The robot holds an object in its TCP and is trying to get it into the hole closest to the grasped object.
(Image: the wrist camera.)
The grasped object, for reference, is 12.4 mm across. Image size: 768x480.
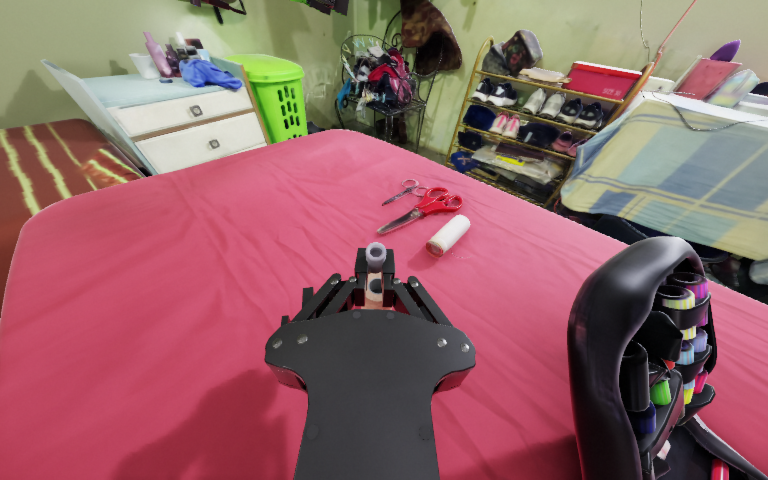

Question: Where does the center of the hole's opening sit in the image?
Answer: [377, 285]

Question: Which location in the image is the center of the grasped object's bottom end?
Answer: [375, 265]

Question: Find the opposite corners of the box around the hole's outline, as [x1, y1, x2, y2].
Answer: [369, 278, 386, 293]

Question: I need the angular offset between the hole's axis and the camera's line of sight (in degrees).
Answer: 34 degrees

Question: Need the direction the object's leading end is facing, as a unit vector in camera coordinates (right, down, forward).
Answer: [-0.05, 0.44, 0.90]

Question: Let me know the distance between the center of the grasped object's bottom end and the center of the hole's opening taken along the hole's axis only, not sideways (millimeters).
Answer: 24.4 mm

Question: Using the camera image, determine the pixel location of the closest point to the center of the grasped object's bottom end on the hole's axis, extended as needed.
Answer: [379, 265]

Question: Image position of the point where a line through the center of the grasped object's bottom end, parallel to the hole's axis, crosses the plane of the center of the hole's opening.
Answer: [374, 285]

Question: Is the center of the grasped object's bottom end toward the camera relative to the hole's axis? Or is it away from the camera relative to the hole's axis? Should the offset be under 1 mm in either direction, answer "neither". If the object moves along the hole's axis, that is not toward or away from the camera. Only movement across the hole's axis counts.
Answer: neither

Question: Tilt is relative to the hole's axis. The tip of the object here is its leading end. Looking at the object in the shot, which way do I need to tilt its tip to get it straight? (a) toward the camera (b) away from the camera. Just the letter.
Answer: a

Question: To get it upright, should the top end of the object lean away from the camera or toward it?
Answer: away
